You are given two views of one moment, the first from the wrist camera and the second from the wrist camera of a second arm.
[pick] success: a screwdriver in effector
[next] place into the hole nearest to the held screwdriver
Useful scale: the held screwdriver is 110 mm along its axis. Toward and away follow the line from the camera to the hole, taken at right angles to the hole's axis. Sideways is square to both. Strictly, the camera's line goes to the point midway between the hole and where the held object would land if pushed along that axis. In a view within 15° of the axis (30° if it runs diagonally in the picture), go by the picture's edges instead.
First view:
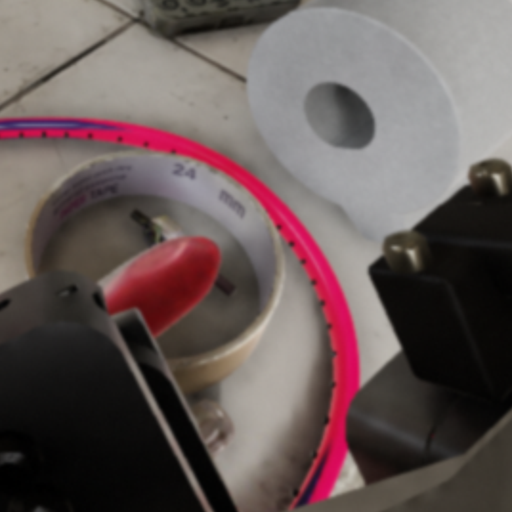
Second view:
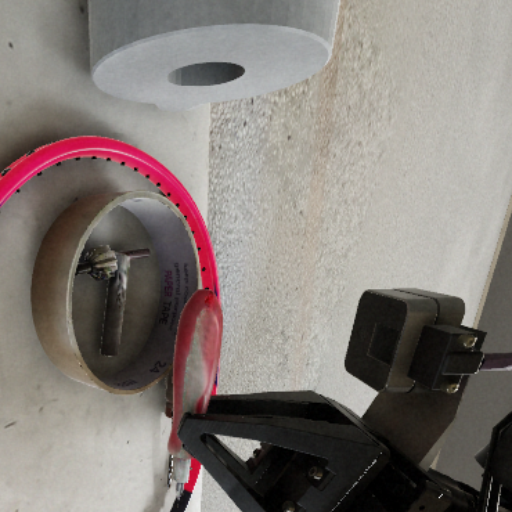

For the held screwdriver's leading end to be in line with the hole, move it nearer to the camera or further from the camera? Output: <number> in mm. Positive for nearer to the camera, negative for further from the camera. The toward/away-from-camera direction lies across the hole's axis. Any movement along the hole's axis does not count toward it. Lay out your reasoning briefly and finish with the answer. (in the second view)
The second view: leading end at [205, 289], hole at [205, 75]
The first view: leading end at [214, 246], hole at [337, 117]
Let g be the gap along the axis, d the offset away from the second view's camera, and s the offset to the right in the second view
s ≈ 5.0 mm
In the second view it looks 69.2 mm out along the axis: 0.97 g + 0.23 d = 69.2
In the first view it looks 9.2 mm across the axis (down is positive): 0.97 d + 0.24 s = 9.2
Solving: g = 69.4 mm, d = 8.2 mm
=> 8.2
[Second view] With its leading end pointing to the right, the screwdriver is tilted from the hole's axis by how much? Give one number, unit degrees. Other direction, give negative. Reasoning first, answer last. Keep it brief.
Leading end at [205, 289]
50 mm back along its center line: [191, 398]
If it were straight, that would be at [197, 398]
The difference has a component of 6.2 px to the left
At about 2.11 px/mm, that's 6.2 / 2.11 = 2.9 mm
Its tail end leans asin(2.9 / 50) = 3° that way, so its leading end points to the right
=> 3
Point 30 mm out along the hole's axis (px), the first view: [278, 160]
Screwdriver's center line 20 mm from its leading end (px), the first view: [161, 284]
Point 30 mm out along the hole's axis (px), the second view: [199, 180]
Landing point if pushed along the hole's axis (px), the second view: [219, 81]
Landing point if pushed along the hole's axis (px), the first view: [362, 135]
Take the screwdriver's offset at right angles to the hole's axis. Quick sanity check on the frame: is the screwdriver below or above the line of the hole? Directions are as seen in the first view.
Below
